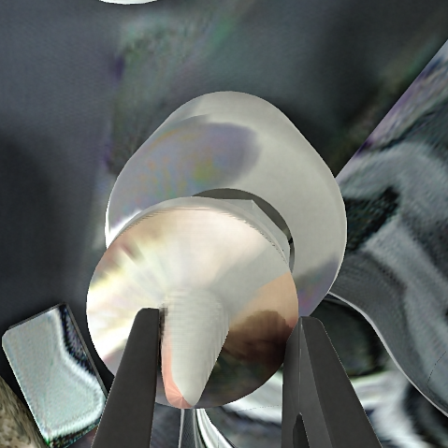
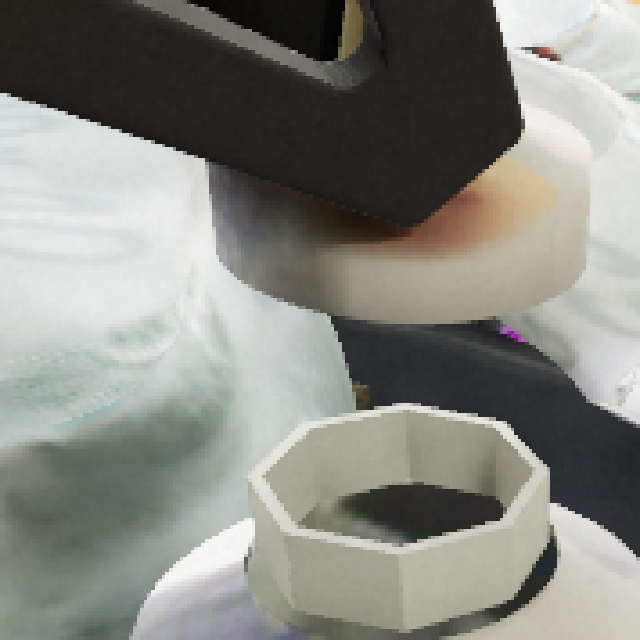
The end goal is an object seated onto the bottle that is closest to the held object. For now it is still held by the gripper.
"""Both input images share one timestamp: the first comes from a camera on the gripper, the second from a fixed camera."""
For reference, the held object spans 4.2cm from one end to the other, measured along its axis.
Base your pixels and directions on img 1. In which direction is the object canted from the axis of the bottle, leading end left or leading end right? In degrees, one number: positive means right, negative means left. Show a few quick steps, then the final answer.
Leading end at (195, 289)
30 mm back along its center line: (187, 357)
If it were straight, that would be at (185, 361)
The difference has a component of 1.3 px right
At about 6.68 px/mm, that's 1.3 / 6.68 = 0.2 mm
Its back end leans asin(0.2 / 30) = 0° that way
Final answer: 0
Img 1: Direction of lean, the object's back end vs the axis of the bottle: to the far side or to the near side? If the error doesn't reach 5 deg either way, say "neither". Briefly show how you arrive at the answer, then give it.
If it were straight, the object would be seen about 21° from end-on
It's seen about 20° from end-on
Its back end leans 21 - 20 = 1° to the near side, so its leading end points to the far side
Final answer: neither
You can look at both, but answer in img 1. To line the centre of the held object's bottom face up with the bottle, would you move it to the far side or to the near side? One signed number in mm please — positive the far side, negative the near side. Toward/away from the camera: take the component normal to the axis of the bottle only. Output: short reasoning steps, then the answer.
Img 1: leading end at (195, 289), bottle at (224, 271)
Img 2: leading end at (409, 252), bottle at (402, 472)
Let g be the gap along the axis, d the offset away from img 1's camera, and s the offset to the right in img 1
s ≈ -5.9 mm
In img 1 it looks 3.6 mm out along the axis: 0.33 g + 0.94 d + 0.06 s = 3.6
In img 2 it looks 23.4 mm out along the axis: 0.85 g - 0.16 d - 0.51 s = 23.4
Solving: g = 23.2 mm, d = -4.0 mm
Final answer: 4.0
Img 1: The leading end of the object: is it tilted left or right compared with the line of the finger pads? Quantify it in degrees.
Right, 5 deg
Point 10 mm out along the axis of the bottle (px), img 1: (224, 287)
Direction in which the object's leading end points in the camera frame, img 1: [0.02, -0.29, 0.96]
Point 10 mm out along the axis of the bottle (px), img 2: (397, 393)
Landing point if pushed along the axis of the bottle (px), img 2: (419, 439)
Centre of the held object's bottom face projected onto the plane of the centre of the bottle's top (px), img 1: (199, 253)
